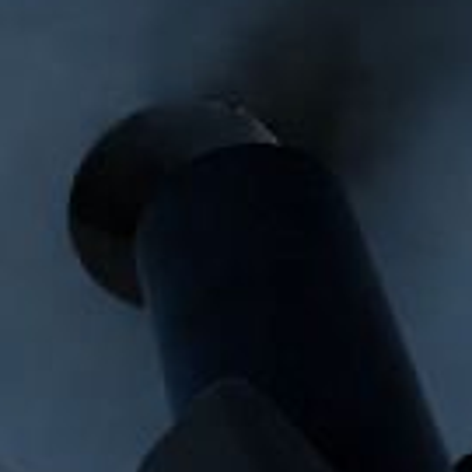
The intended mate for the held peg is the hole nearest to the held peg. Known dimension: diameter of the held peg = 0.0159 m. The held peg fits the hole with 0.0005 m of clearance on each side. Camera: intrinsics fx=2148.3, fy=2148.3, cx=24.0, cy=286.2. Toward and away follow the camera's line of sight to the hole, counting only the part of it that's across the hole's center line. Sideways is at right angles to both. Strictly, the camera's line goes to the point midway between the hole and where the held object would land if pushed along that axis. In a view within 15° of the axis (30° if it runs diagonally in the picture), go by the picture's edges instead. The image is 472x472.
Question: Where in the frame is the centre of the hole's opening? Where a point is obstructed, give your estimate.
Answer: [181, 207]

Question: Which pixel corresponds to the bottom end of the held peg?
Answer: [243, 234]

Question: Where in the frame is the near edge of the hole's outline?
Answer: [131, 115]

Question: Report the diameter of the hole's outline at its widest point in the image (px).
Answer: 227 px

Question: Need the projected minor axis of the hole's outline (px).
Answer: 203 px

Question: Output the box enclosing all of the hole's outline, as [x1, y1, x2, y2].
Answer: [70, 100, 292, 309]

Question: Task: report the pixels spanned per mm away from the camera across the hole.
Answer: 12.0

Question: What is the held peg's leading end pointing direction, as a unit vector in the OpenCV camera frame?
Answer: [-0.08, -0.56, 0.82]

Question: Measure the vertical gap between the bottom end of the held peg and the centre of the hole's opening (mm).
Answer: 8 mm

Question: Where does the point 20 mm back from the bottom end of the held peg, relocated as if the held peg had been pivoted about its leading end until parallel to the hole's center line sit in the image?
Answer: [314, 360]

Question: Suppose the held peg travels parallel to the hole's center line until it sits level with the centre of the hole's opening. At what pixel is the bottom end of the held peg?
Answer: [219, 191]

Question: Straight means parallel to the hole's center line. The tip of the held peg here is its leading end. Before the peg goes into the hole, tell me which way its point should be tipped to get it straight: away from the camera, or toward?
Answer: Away

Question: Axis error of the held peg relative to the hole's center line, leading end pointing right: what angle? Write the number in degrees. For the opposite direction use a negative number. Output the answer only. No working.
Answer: 7

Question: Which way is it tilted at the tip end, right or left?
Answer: right

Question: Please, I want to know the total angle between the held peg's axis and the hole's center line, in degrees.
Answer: 10°
